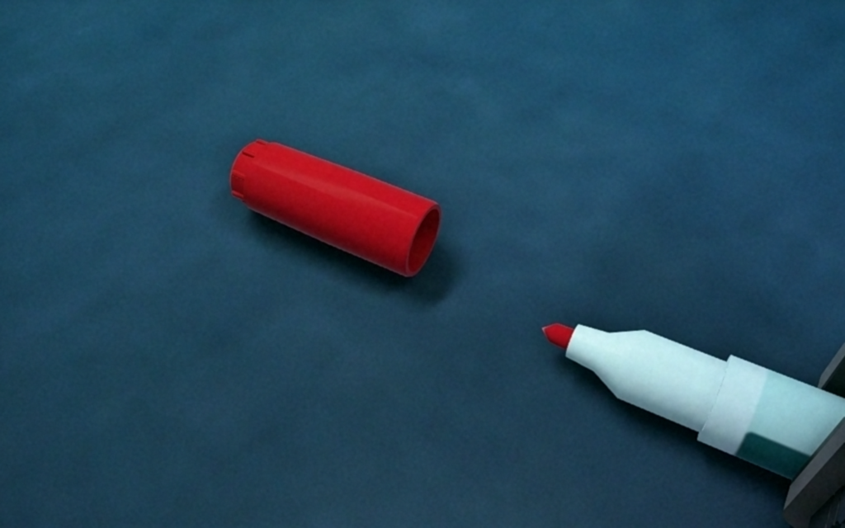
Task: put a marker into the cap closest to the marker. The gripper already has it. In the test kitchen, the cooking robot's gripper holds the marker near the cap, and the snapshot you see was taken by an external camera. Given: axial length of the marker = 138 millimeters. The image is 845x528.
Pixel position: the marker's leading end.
(541, 328)

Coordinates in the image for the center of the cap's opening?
(423, 240)

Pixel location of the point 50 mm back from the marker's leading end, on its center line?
(799, 431)

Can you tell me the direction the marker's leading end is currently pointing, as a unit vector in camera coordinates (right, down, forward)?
[-0.88, -0.35, 0.31]

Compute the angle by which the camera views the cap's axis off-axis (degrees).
73°

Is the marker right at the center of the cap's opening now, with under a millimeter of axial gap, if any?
No

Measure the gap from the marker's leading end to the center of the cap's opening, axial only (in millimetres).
30.2 mm

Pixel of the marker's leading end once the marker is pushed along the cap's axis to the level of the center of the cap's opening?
(407, 272)

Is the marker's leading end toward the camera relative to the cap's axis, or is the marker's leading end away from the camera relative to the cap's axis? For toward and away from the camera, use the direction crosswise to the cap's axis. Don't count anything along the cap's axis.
Toward

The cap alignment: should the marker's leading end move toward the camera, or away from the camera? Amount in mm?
Away, 2.3 mm

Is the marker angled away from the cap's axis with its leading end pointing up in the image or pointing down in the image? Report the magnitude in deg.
Down, 1°

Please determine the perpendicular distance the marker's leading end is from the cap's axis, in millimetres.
7.8 mm
